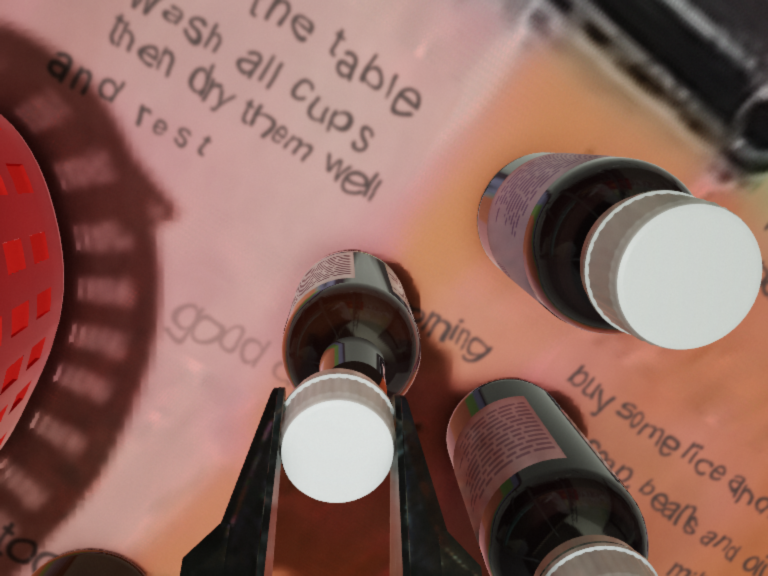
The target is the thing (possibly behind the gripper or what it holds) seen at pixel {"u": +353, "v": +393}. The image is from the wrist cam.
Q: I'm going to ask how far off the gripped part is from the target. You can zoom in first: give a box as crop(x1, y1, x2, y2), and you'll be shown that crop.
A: crop(240, 330, 420, 510)
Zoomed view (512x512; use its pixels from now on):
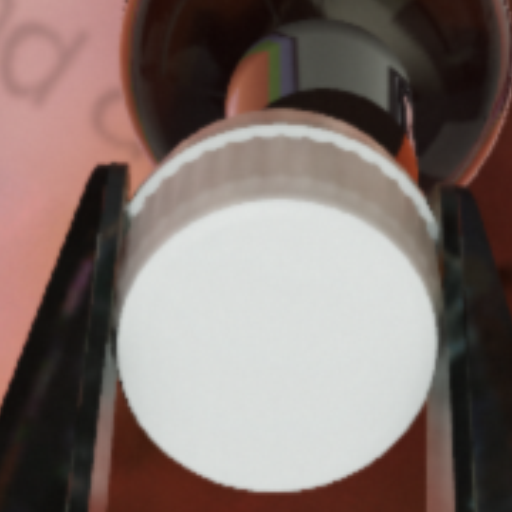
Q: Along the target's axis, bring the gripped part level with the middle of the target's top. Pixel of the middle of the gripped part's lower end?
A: (279, 199)
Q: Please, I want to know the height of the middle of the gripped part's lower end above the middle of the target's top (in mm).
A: 9 mm
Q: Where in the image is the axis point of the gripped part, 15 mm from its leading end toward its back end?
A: (277, 347)
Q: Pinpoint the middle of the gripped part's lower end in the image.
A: (278, 248)
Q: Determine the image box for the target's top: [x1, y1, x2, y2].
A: [226, 88, 417, 268]
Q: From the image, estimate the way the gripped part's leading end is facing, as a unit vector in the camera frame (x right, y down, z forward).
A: [-0.06, -0.23, 0.97]
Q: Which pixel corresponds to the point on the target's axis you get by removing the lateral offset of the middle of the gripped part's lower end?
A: (323, 226)
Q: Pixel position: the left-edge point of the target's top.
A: (224, 180)
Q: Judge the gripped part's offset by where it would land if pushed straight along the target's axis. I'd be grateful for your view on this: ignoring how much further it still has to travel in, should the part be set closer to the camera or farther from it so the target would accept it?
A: closer
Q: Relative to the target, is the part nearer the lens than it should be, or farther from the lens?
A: Farther
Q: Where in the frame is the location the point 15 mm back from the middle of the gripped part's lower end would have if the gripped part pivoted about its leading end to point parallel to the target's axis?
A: (276, 345)
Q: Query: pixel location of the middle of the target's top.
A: (322, 179)
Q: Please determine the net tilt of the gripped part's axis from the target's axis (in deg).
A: 1 deg
